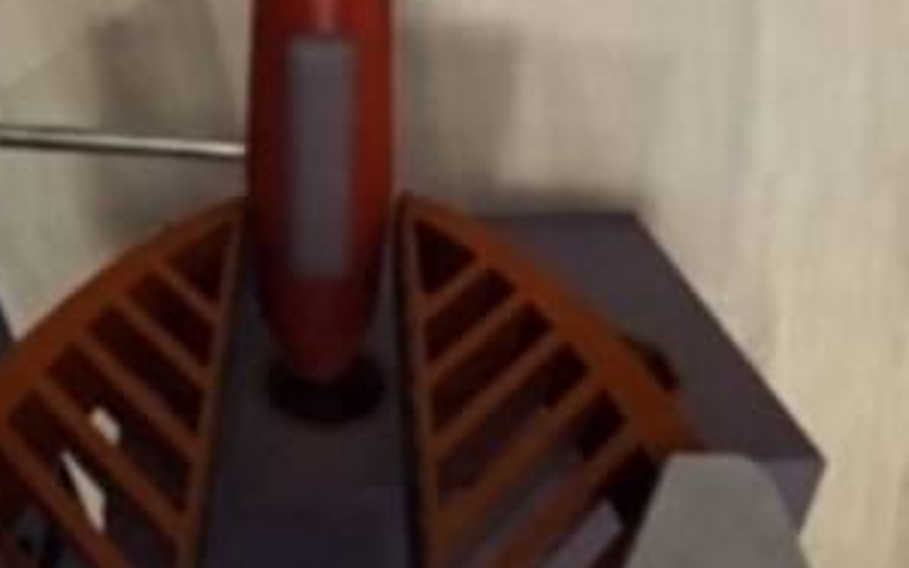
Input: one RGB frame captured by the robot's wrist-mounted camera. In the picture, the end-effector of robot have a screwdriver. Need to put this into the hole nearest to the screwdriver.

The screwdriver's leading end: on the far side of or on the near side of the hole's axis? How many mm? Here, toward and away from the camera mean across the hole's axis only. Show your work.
Leading end at (317, 364), hole at (325, 382)
Gap along the axis ≈ 14.0 mm
Pushed straight in, it lands at (315, 421)
Its miss has a component of 38.7 px to the near side
Scale that way ≈ 4.45 px/mm
Offset = 38.7 / 4.45 = 8.7 mm
Answer: 8.7 mm to the near side
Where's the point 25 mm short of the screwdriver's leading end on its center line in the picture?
(319, 250)
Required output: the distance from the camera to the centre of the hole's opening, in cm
16.2 cm
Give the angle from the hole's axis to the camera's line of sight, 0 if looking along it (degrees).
42
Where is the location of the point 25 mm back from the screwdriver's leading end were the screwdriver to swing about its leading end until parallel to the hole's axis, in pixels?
(321, 252)
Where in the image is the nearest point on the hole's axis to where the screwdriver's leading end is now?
(327, 328)
